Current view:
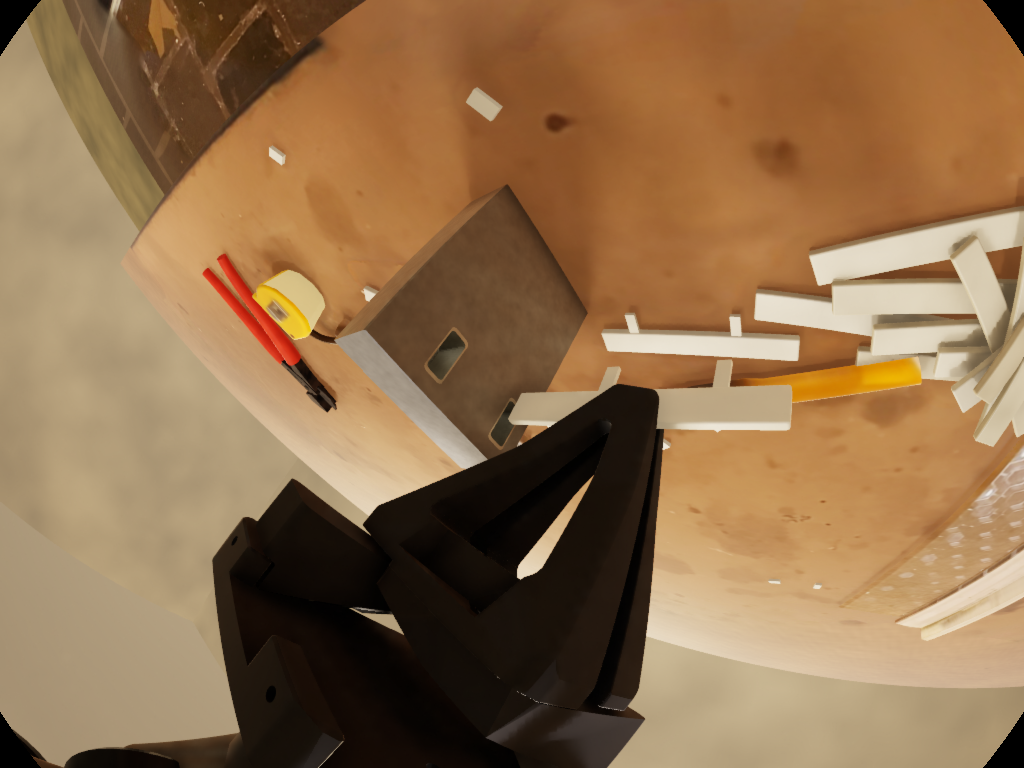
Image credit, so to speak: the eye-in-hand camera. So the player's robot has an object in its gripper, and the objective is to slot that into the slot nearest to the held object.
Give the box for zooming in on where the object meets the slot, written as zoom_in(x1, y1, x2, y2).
zoom_in(480, 350, 590, 460)
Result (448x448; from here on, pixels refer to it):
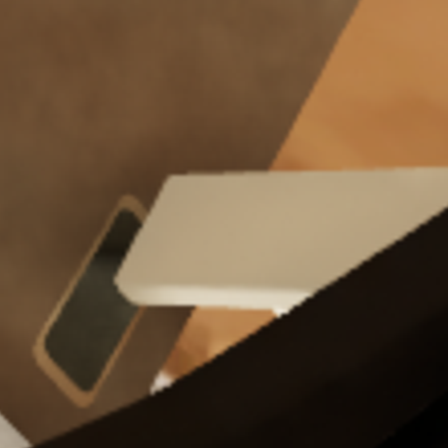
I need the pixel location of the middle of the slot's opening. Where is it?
[106, 299]
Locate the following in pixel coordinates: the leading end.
[148, 238]
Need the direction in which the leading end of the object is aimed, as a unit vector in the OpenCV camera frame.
[-0.74, 0.03, 0.67]
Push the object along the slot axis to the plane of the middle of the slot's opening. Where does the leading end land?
[119, 238]
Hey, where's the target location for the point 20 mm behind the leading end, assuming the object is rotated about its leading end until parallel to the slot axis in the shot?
[344, 237]
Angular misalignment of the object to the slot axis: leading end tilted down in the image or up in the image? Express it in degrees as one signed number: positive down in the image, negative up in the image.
-0.3
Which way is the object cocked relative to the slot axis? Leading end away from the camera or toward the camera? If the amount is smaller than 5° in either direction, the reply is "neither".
neither
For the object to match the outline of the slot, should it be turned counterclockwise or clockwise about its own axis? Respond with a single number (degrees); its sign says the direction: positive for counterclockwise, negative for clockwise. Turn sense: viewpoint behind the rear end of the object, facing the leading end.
-1.9
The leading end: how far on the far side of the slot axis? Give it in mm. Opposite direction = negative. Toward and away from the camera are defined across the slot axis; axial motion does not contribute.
1.4
